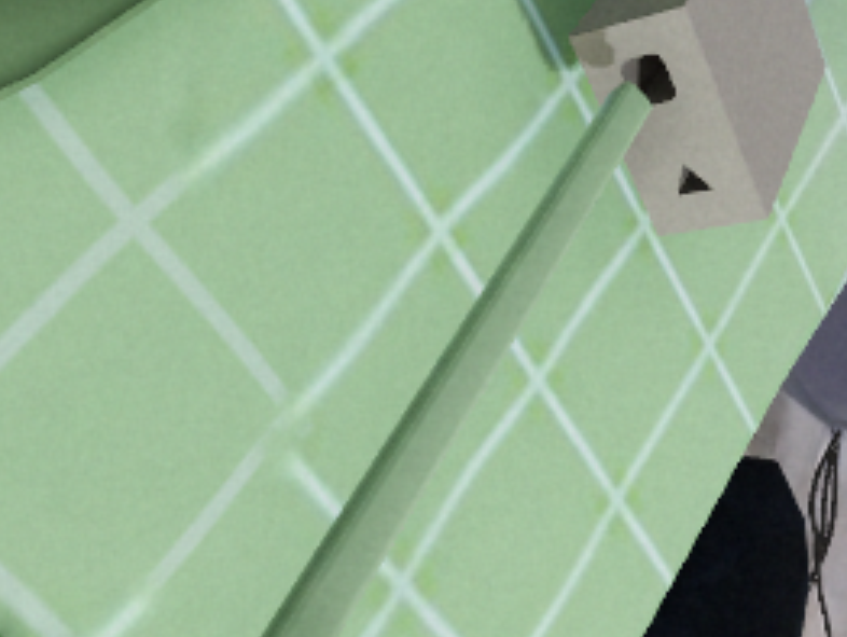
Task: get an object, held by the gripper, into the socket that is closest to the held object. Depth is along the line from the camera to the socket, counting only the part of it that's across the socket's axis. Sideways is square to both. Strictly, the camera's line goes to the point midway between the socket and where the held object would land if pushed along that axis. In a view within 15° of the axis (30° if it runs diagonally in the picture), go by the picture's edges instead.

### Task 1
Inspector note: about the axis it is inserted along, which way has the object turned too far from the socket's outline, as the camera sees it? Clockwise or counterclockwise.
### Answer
counterclockwise
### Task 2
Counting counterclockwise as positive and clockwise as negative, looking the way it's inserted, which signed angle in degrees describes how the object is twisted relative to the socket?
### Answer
21°
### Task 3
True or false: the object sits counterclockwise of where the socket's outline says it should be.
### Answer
True.
